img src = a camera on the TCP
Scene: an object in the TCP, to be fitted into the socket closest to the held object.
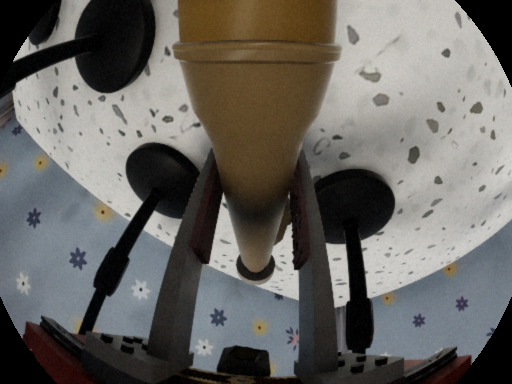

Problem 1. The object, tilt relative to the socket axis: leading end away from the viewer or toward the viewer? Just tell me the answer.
away

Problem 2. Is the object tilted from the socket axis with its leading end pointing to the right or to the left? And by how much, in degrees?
0°

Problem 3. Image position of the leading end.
(255, 263)

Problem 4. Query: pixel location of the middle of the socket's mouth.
(255, 263)

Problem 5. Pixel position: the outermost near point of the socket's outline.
(255, 273)

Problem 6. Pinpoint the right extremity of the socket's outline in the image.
(266, 263)

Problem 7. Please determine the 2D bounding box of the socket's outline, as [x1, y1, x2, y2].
[244, 253, 266, 273]

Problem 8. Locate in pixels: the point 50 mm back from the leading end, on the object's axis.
(255, 246)

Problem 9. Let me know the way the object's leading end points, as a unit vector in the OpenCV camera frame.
[-0.01, 0.63, 0.78]

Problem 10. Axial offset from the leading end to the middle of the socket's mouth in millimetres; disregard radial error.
Hard to tell from this far: roughly 0 to 16 mm. A closer look would settle it.

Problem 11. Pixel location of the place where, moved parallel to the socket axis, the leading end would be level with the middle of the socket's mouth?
(255, 263)
